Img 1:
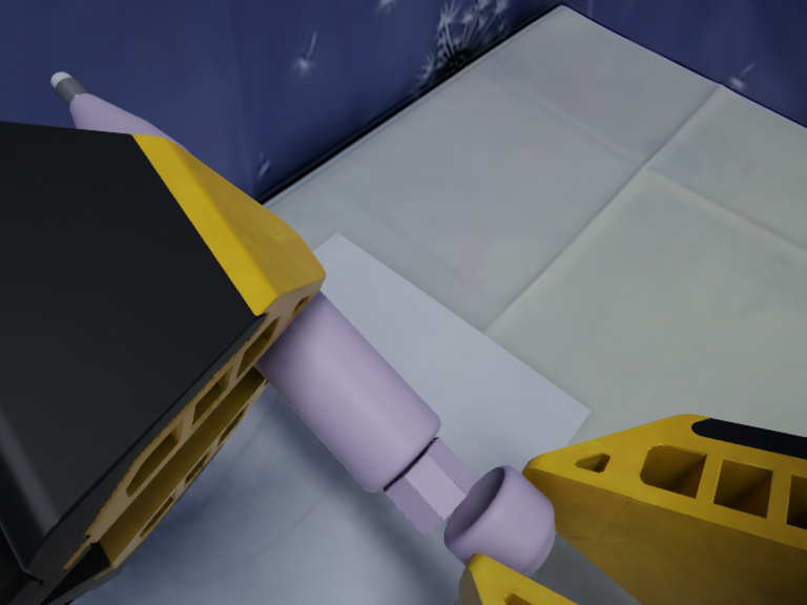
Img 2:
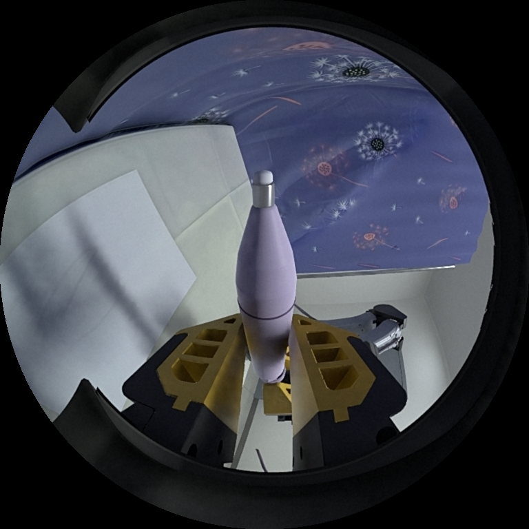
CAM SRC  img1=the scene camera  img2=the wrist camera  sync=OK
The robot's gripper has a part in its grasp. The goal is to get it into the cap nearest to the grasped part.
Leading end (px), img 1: [447, 504]
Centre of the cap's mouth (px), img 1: [475, 501]
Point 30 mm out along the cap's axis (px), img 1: [369, 403]
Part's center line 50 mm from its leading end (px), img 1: [289, 331]
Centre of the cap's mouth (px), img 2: [272, 369]
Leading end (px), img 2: [268, 372]
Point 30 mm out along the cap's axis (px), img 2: [272, 358]
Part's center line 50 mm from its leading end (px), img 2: [267, 344]
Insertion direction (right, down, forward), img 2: [0.03, 0.73, 0.68]
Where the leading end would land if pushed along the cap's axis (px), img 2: [268, 373]
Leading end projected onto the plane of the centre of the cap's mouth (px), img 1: [461, 516]

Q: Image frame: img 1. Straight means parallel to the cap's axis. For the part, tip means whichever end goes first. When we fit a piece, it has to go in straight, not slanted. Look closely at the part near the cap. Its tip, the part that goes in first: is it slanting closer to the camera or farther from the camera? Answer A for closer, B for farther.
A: A

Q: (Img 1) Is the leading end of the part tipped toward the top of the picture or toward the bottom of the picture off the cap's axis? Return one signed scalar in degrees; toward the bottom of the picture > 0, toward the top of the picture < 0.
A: 4

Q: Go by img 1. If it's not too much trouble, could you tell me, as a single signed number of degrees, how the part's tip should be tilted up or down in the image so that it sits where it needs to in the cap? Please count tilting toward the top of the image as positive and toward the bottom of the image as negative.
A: +4°
